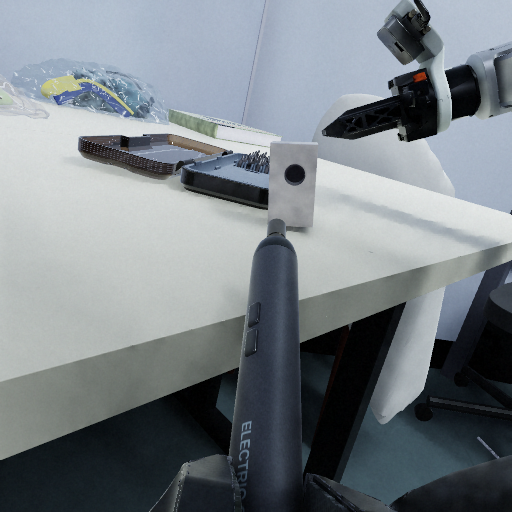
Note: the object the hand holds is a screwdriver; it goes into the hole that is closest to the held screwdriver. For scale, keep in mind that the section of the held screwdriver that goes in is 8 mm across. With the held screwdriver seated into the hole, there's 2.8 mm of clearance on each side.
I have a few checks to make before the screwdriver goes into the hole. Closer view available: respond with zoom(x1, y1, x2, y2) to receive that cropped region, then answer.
zoom(230, 150, 380, 300)
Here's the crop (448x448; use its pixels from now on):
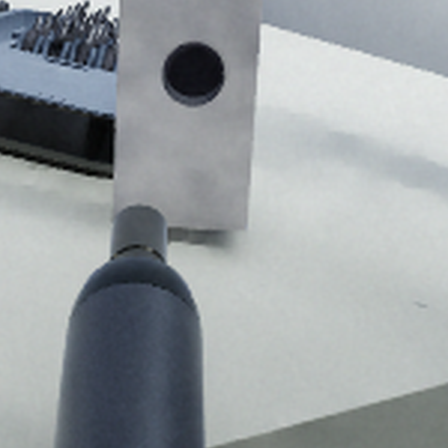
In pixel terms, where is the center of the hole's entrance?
(193, 74)
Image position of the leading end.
(139, 226)
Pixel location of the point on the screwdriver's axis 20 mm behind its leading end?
(135, 315)
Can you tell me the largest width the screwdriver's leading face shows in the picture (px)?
56
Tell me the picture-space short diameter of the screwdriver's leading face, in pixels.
48
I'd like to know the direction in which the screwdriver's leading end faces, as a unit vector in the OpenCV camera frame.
[0.07, -0.60, 0.80]
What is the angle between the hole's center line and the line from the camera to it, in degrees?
7
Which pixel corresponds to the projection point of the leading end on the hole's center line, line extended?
(178, 173)
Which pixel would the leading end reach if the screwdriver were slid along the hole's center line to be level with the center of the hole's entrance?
(168, 109)
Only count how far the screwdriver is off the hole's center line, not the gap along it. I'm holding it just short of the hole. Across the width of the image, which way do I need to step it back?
To the right.
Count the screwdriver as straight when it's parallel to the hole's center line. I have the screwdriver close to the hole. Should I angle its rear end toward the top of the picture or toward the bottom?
Top
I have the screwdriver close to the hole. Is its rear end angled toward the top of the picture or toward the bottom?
Bottom
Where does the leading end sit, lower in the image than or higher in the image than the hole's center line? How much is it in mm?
7.4 mm lower
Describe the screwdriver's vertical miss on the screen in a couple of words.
Too far down
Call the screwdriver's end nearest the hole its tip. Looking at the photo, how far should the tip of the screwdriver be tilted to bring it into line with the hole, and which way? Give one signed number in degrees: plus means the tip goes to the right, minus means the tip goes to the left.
2°
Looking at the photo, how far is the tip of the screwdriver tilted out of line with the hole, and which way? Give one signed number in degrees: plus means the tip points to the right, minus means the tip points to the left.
-2°
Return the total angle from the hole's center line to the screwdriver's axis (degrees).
19
